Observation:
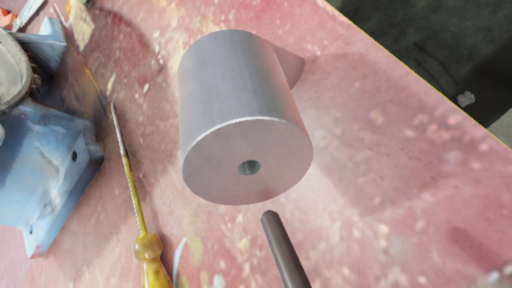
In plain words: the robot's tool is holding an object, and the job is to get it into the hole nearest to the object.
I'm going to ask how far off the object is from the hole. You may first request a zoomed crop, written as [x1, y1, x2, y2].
[100, 68, 320, 288]
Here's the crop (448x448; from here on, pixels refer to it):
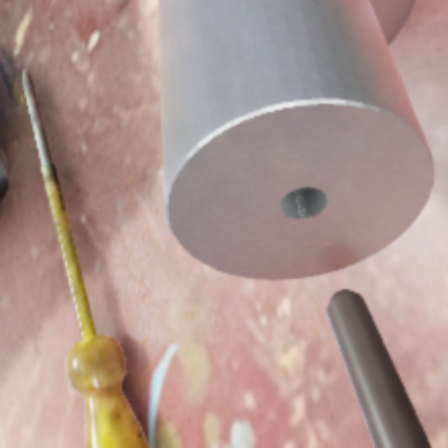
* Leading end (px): x=341, y=296
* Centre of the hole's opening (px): x=303, y=203
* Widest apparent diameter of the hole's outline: 48 px
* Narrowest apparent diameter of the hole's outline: 30 px
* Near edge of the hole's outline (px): x=300, y=188
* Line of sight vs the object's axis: 57°
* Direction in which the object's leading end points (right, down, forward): [-0.30, -0.65, 0.69]
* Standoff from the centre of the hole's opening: 1.8 cm
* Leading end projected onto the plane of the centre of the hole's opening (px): x=322, y=214
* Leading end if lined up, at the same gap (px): x=321, y=286
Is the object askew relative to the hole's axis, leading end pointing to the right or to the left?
Left
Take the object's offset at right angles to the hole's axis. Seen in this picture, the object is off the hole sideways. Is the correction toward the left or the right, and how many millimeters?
Toward the left, 3 mm
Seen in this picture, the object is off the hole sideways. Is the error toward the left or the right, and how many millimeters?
Toward the right, 3 mm
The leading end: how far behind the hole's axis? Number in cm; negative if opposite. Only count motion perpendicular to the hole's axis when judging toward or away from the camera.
0.4
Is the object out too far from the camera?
Yes
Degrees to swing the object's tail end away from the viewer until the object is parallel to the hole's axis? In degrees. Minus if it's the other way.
2
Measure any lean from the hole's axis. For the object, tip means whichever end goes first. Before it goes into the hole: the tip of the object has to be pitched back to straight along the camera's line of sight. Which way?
Toward the lens
